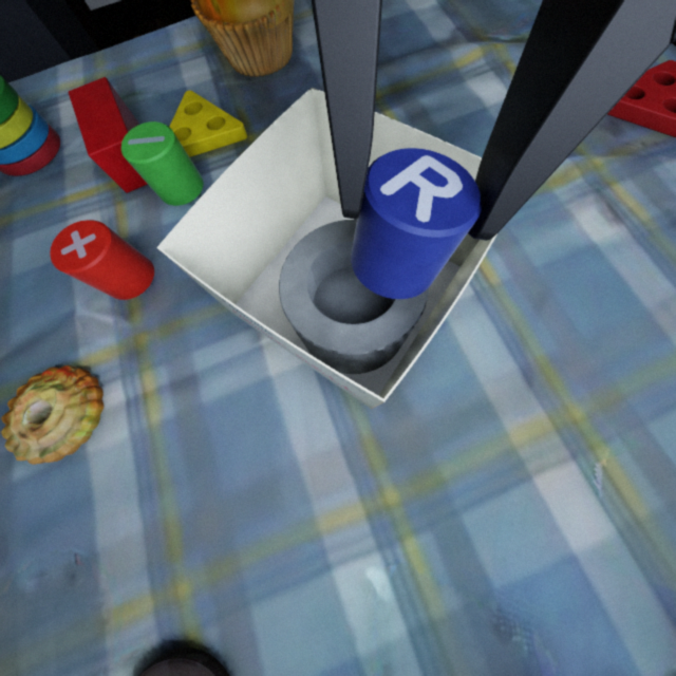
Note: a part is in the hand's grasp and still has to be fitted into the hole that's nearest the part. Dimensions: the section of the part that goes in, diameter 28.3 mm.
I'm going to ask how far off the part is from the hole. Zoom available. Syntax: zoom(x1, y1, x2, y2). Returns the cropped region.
zoom(260, 150, 520, 410)
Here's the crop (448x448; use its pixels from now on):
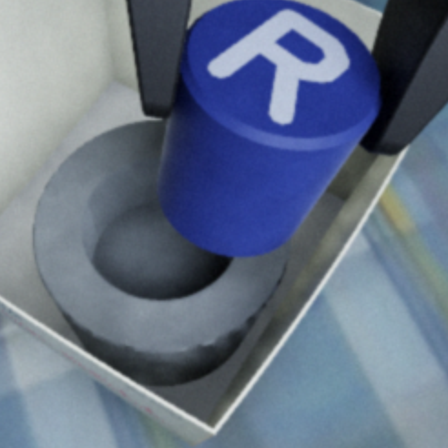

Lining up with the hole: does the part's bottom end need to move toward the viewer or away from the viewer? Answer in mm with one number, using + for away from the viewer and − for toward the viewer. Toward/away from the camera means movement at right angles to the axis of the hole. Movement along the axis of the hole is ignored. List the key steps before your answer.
Leading end at [229, 195], hole at [160, 225]
Gap along the axis ≈ 5.6 mm
Pushed straight in, it lands at [225, 210]
Its miss has a component of 21.4 px away from the viewer
Scale that way ≈ 4.42 px/mm
Offset = 21.4 / 4.42 = 4.8 mm
Answer: -4.8

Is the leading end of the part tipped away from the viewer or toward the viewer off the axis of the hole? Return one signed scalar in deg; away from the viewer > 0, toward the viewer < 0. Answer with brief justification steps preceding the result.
Leading end at [229, 195]
20 mm back along its center line: [263, 113]
If it were straight, that would be at [247, 122]
The difference has a component of 12.1 px away from the viewer
At about 5.51 px/mm, that's 12.1 / 5.51 = 2.2 mm
Its top leans asin(2.2 / 20) = 6° that way, so its leading end points toward the viewer
Answer: -6

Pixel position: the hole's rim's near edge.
[149, 300]

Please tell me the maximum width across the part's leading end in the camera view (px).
148

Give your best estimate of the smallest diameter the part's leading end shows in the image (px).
117

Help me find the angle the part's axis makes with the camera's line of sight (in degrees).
40

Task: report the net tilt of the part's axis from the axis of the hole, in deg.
9
